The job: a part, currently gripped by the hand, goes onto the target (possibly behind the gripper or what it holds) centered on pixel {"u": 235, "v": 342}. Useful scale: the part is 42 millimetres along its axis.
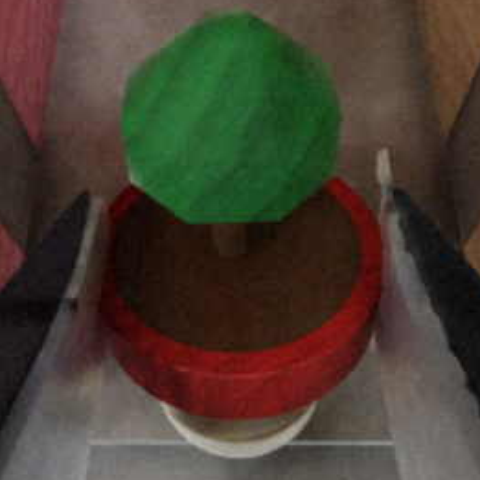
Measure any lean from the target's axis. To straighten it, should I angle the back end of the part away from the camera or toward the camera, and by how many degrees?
Toward the camera, 16 degrees
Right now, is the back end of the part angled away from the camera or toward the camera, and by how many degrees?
Away from the camera, 16 degrees
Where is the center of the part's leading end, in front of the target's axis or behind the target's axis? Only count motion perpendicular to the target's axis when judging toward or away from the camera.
behind
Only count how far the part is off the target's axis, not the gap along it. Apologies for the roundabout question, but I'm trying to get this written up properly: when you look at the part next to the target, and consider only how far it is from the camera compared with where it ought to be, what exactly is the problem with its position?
It's too far from the camera
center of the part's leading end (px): [236, 291]
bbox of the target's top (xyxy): [146, 258, 327, 438]
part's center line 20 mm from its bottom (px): [232, 188]
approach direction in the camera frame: [0.06, 0.50, 0.86]
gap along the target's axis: 18.5 mm
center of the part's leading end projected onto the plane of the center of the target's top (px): [239, 332]
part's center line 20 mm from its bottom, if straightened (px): [232, 227]
